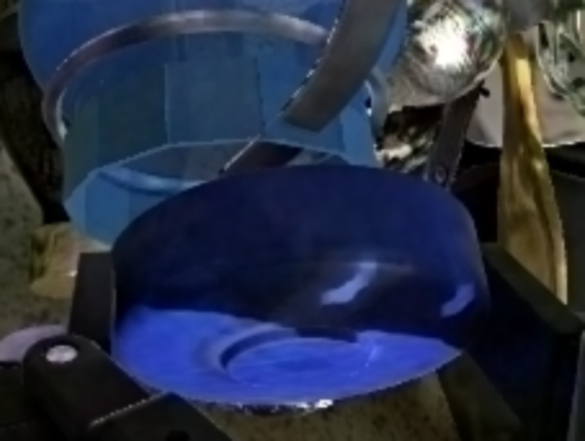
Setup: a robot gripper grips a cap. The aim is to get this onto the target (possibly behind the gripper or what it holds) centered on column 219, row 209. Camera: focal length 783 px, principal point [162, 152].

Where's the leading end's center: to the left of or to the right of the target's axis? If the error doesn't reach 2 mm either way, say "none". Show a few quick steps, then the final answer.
Leading end at [288, 256], target at [219, 209]
Gap along the axis ≈ 11.6 mm
Pushed straight on, it lands at [282, 203]
Its miss has a component of 63.1 px to the right
Scale that way ≈ 4.71 px/mm
Offset = 63.1 / 4.71 = 13.4 mm
So: Right

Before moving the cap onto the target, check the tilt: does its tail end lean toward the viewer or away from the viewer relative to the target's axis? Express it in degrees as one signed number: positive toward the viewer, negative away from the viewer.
9
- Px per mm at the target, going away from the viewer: 1.8
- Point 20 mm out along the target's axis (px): [226, 301]
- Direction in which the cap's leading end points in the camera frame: [-0.03, -0.82, 0.57]
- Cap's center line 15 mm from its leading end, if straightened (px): [296, 328]
